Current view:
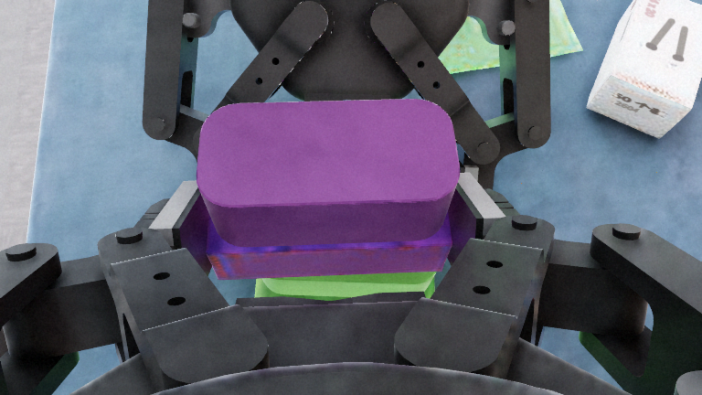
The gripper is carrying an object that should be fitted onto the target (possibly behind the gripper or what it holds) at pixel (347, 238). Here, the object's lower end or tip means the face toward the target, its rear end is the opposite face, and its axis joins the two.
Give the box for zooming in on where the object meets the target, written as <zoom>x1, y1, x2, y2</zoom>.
<zoom>120, 5, 510, 395</zoom>
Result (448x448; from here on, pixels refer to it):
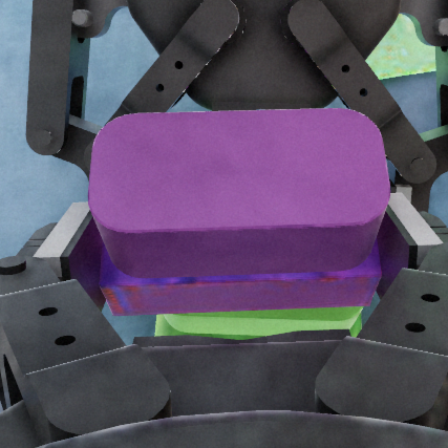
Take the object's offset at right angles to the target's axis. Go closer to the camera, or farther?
Farther.
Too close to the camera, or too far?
Too close.
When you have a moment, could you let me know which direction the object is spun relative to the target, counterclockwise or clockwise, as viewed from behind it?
Counterclockwise
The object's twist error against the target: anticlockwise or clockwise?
The twist error is anticlockwise.
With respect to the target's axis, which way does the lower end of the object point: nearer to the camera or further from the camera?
Nearer
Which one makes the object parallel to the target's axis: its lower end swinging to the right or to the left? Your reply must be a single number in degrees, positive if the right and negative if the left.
0
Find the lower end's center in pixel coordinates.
(240, 254)
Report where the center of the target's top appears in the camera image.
(261, 268)
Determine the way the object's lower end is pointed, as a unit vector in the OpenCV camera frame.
[-0.02, 0.48, 0.88]
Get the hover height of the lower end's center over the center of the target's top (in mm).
18.2
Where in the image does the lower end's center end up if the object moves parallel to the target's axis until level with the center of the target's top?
(241, 276)
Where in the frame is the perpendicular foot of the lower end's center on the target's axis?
(262, 246)
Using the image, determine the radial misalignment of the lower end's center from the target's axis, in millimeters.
6.1
